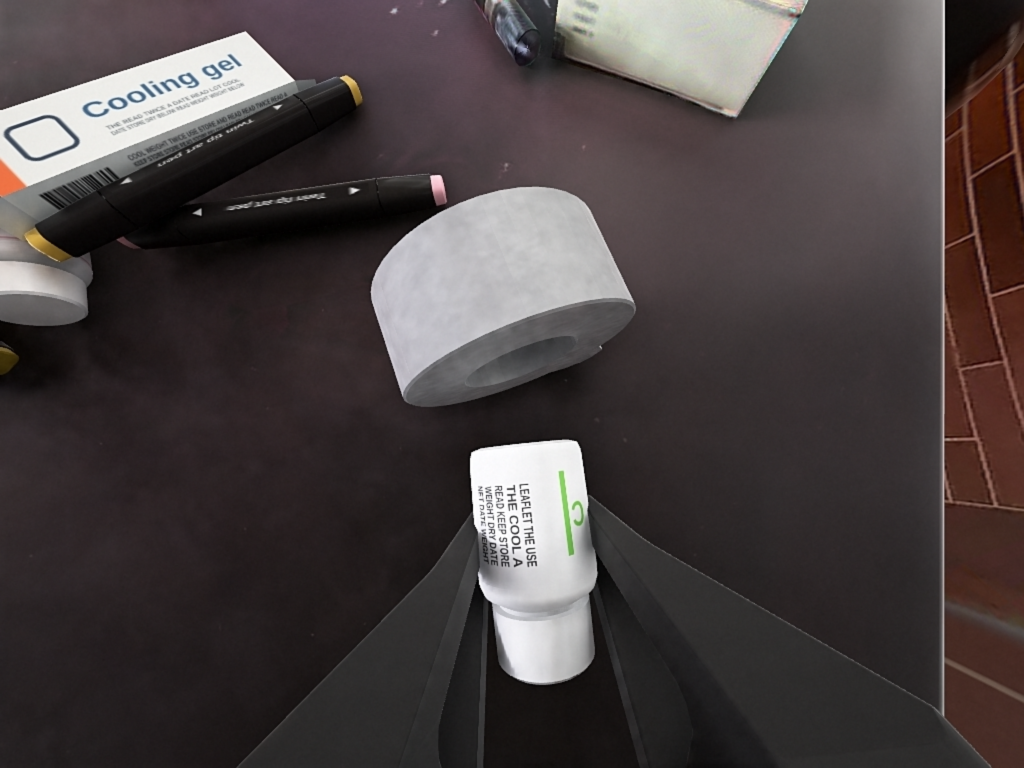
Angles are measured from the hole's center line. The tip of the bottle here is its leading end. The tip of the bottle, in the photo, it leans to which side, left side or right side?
right
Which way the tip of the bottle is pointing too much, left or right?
It points too much to the right.
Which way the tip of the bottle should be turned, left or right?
It should be turned to the left.
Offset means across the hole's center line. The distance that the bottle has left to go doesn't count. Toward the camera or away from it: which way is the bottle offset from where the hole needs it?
Toward
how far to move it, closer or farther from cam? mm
farther, 5 mm
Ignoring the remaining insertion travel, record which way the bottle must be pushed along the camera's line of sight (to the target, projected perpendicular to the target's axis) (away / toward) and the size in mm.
Away, 5 mm
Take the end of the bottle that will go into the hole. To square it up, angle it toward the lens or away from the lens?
Toward the lens
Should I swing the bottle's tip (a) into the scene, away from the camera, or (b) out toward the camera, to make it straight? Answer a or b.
b
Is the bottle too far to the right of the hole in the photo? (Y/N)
N
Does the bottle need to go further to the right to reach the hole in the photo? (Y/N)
Y
